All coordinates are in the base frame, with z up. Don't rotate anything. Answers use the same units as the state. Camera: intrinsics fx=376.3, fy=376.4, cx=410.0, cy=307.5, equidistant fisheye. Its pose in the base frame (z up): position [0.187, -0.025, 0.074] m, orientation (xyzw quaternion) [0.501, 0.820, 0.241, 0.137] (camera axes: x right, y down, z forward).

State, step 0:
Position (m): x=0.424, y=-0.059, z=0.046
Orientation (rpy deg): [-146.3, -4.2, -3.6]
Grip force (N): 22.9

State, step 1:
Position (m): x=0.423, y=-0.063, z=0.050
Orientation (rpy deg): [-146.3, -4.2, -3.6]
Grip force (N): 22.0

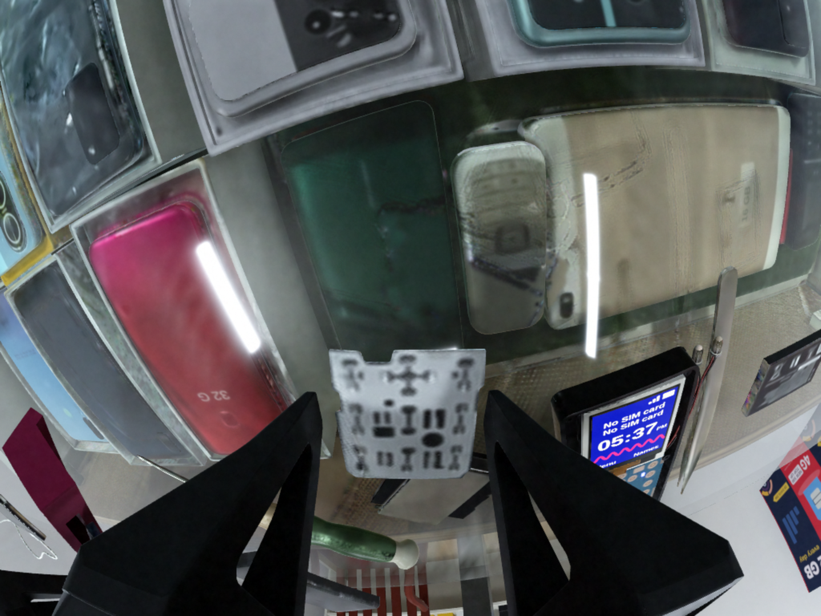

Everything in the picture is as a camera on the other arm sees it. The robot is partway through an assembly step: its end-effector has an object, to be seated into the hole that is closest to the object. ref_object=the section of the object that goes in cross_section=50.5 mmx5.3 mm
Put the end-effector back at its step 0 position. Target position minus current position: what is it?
x=0.001, y=0.004, z=-0.004
